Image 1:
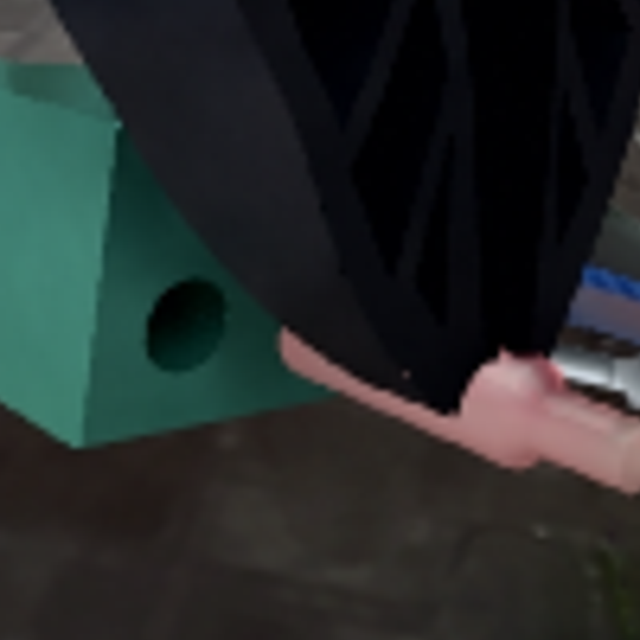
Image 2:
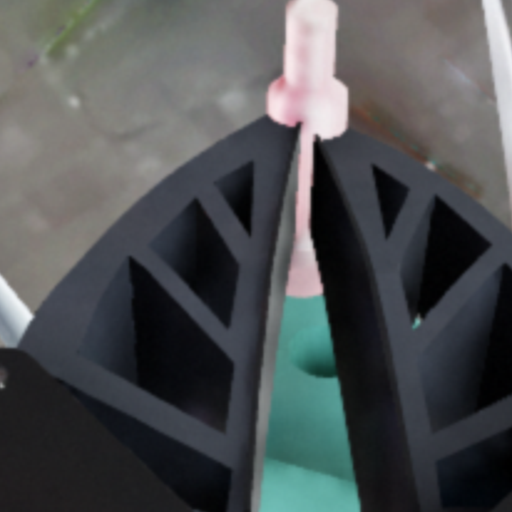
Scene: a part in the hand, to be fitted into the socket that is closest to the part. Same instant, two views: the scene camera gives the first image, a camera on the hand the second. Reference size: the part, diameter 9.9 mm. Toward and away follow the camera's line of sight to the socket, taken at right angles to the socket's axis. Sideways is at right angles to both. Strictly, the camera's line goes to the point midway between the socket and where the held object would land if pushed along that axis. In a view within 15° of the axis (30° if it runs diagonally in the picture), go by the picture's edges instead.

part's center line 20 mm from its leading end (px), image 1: [459, 385]
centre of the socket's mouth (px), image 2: [324, 351]
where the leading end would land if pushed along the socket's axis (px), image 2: [293, 364]
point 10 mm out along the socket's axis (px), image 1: [242, 351]
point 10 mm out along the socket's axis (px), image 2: [329, 300]
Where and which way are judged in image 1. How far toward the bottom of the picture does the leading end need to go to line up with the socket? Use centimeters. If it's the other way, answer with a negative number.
0.53
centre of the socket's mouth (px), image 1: [187, 325]
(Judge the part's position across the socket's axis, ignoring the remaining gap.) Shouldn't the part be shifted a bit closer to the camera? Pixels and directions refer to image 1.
Yes
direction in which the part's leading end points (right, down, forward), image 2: [-0.02, 0.83, 0.55]
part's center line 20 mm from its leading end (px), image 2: [305, 151]
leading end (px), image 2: [300, 273]
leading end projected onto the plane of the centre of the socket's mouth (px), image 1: [217, 286]
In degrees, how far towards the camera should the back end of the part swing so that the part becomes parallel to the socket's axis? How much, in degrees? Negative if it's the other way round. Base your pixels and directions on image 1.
2
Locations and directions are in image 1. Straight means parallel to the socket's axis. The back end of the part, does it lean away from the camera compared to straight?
Yes
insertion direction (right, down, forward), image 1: [-0.74, -0.15, 0.65]
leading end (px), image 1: [316, 327]
